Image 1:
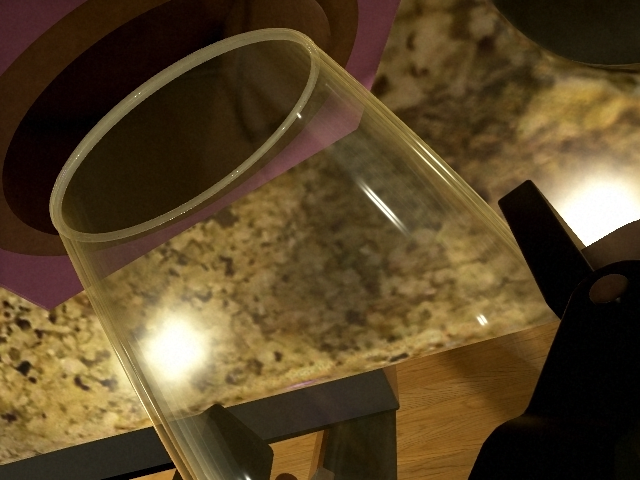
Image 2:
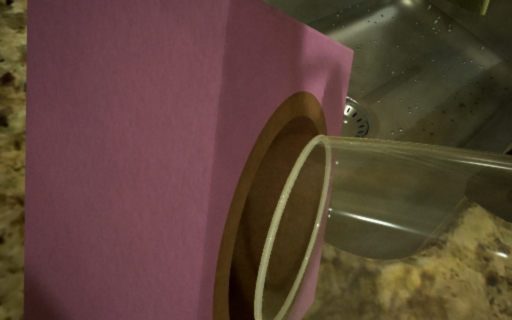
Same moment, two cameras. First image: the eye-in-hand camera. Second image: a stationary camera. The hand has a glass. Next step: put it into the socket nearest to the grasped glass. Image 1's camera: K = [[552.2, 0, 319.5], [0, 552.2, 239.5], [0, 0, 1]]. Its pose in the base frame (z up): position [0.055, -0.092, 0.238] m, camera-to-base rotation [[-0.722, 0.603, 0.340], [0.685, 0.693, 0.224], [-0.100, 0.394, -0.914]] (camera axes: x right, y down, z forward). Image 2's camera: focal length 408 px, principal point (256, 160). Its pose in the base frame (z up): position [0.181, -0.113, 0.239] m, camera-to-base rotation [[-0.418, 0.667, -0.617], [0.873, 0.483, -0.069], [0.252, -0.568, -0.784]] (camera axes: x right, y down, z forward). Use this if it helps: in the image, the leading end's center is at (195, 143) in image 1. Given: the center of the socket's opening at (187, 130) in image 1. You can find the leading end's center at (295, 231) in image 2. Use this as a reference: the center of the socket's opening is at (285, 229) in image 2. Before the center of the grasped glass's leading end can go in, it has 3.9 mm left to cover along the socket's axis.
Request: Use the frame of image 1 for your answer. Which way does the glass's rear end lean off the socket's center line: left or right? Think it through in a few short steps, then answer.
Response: Leading end at (195, 143)
50 mm back along its center line: (330, 322)
If it were straight, that would be at (322, 327)
The difference has a component of 9.0 px right
At about 4.75 px/mm, that's 9.0 / 4.75 = 1.9 mm
Its rear end leans asin(1.9 / 50) = 2° that way, so its leading end points left
So: Right
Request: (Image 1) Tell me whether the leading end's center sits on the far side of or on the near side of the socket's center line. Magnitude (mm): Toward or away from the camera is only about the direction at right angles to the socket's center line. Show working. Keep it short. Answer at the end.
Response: Image 1: leading end at (195, 143), socket at (187, 130)
Image 2: leading end at (295, 231), socket at (285, 229)
Let g be the gap along the axis, d the offset away from image 1's camera, and s the offset to the right in image 1
s ≈ -0.3 mm
In image 1 it looks 3.2 mm out along the axis: 0.88 g + 0.47 d = 3.2
In image 2 it looks -0.2 mm across the axis (down is positive): 0.85 d - 0.52 s = -0.2
Solving: g = 3.9 mm, d = -0.4 mm
So: 0.4 mm to the near side
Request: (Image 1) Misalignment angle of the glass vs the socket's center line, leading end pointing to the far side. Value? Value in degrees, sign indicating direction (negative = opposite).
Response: -5
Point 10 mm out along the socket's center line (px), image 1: (211, 164)
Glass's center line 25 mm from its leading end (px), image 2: (368, 255)
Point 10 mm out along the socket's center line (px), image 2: (312, 236)
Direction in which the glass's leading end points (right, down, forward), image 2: [-0.91, -0.25, 0.34]
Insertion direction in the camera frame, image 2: [-0.90, -0.19, 0.40]
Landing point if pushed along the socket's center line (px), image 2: (285, 228)
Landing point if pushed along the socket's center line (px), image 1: (186, 130)
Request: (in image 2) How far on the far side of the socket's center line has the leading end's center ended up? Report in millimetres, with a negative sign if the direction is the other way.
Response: -0.5
